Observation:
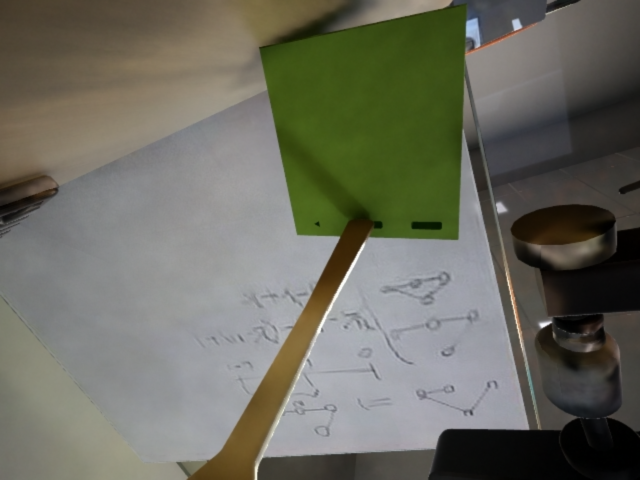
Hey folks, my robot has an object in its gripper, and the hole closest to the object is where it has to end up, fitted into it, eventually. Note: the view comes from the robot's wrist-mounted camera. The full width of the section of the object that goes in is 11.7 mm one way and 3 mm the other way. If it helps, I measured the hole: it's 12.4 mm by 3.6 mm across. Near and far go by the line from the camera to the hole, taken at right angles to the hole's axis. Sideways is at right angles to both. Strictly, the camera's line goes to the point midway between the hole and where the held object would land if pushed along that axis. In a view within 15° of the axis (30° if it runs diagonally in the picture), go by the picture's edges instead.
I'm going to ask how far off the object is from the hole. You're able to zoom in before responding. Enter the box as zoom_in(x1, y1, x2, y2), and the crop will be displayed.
zoom_in(320, 200, 420, 300)
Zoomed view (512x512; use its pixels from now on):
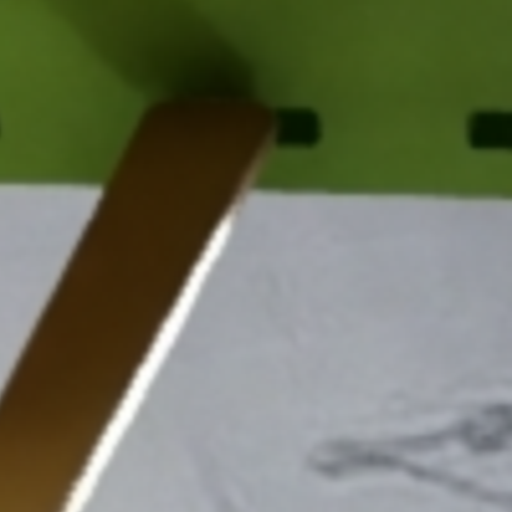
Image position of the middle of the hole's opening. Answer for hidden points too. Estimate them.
(249, 126)
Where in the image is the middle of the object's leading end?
(217, 111)
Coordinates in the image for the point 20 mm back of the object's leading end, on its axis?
(156, 228)
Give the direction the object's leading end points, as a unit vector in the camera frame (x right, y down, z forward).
[0.33, -0.49, 0.80]
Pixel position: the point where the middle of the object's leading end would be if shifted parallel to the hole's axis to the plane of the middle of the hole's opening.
(220, 105)
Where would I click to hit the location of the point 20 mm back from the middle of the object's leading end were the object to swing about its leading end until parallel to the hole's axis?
(153, 222)
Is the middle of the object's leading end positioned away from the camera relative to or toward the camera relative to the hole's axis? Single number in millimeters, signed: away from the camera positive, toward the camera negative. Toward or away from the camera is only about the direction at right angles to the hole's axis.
-0.5
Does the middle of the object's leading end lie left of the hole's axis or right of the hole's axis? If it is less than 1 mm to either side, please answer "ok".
left
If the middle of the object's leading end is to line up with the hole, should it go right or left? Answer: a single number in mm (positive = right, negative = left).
3.1
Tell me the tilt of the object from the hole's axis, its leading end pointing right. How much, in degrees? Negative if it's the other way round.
-1.2
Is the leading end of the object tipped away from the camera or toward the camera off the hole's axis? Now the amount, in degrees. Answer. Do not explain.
1.2° toward
